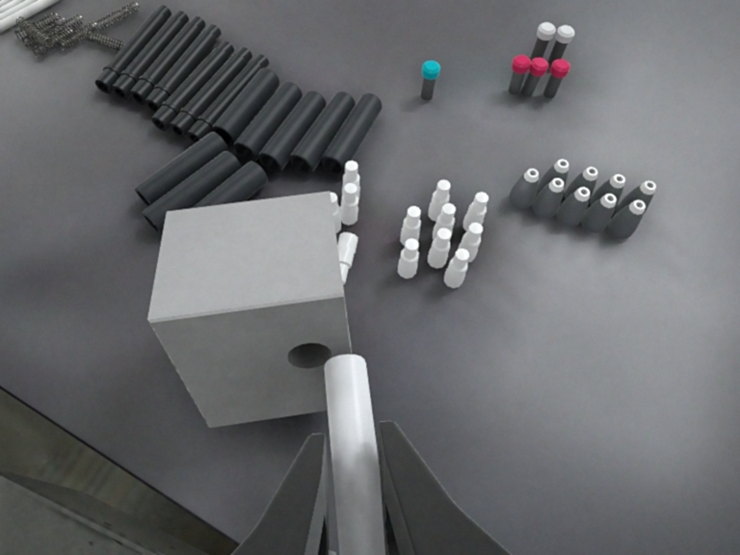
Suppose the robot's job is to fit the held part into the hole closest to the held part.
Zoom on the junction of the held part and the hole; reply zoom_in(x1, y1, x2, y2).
zoom_in(210, 280, 460, 530)
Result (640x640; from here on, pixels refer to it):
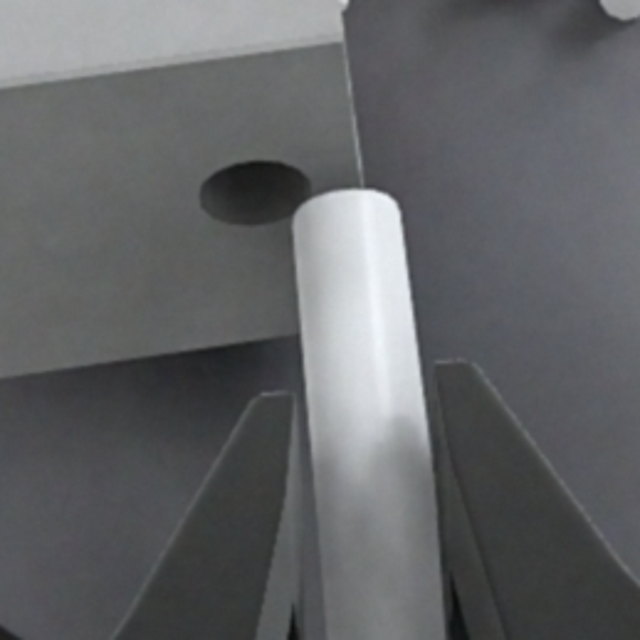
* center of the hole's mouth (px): (255,193)
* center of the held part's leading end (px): (345,211)
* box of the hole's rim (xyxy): [198, 160, 311, 225]
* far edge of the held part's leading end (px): (346,233)
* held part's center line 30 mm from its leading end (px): (383,568)
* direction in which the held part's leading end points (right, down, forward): [-0.12, -0.83, 0.54]
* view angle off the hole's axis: 55 degrees
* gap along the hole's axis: 2.9 mm
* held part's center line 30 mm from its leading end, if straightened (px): (388,548)
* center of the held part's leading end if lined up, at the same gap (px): (257,220)
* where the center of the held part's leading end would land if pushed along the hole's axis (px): (342,185)
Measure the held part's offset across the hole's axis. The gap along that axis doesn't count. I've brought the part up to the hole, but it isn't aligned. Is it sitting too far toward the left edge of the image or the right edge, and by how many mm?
The right edge, 7.8 mm
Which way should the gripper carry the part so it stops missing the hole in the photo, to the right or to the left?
It should carry it to the left.
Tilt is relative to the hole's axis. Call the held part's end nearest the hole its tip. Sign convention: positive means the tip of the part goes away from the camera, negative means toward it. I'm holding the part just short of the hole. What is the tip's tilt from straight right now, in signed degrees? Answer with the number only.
-10
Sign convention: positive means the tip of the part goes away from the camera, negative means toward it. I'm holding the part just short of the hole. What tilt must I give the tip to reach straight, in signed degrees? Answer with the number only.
10
